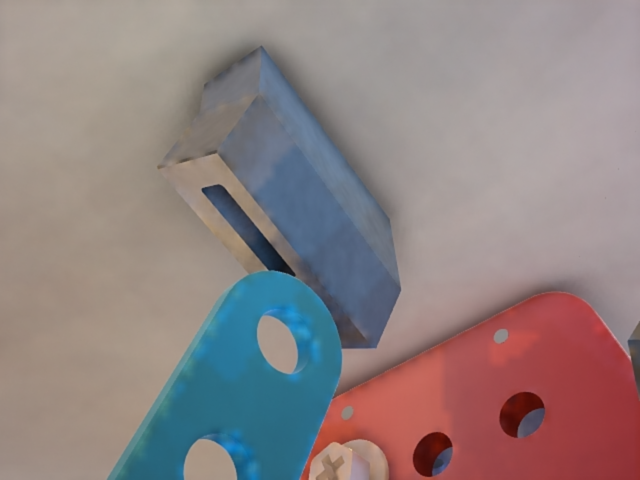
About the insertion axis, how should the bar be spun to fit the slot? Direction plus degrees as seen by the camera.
CW 16°

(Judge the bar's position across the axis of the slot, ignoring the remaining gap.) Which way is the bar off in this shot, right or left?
It's off to the right.

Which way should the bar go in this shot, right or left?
It should go left.

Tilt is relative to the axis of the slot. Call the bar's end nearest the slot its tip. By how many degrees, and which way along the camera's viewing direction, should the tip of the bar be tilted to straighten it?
9° toward the camera

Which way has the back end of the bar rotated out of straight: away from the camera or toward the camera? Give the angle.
Toward the camera, 9°
